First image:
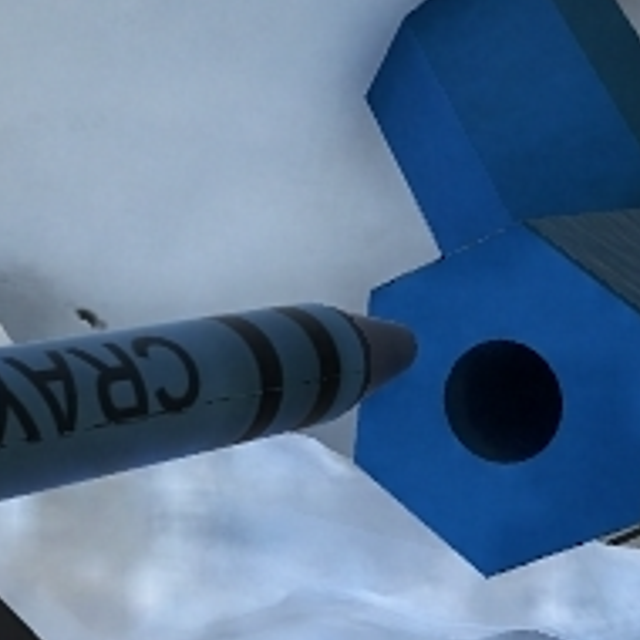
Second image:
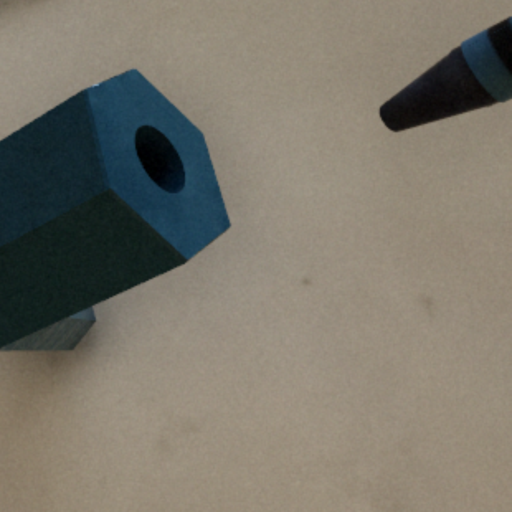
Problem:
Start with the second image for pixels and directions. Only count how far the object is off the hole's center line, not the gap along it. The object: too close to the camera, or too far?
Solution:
Too far

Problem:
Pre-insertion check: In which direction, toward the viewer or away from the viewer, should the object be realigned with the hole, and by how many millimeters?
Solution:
Toward the viewer, 1 mm

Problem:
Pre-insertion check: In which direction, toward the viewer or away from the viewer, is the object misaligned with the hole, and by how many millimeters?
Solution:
Away from the viewer, 1 mm

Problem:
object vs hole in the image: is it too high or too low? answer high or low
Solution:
low
